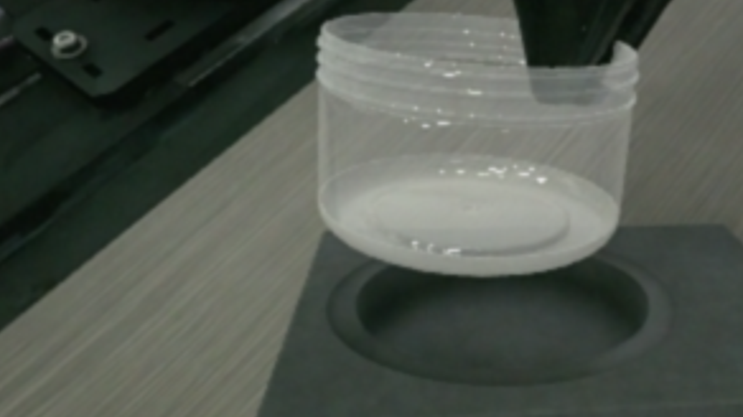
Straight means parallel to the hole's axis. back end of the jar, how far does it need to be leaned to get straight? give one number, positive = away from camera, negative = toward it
+2°
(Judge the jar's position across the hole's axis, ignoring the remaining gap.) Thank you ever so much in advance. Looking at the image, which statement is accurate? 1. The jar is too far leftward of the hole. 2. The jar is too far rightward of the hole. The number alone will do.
1
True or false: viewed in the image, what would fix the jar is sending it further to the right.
True
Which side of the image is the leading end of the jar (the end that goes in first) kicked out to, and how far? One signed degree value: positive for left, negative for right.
3°
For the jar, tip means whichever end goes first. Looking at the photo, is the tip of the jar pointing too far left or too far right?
It's pointing too far left.
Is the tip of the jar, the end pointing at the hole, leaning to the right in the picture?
No
